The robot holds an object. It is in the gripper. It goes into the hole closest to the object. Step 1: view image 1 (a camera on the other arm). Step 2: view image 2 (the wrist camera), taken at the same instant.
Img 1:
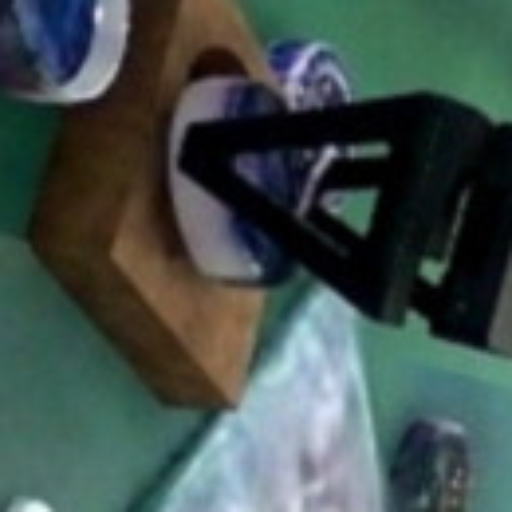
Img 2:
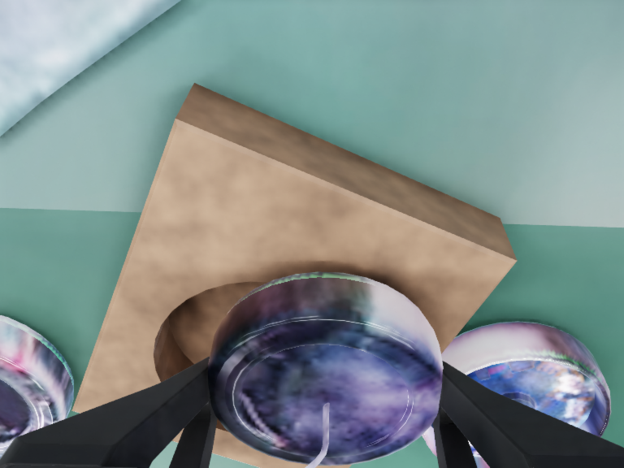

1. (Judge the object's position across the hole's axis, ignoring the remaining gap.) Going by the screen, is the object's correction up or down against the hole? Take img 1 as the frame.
The correction is up on the screen.
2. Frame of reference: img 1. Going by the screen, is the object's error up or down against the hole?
The error is down on the screen.
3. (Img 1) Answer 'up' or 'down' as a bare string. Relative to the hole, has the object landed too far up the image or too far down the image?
down
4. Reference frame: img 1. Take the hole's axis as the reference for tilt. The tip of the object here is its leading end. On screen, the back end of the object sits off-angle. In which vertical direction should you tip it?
Down
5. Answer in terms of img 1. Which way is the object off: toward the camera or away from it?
Toward the camera, 21 mm.
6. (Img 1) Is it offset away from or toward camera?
Toward
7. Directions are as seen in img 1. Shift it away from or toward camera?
Away
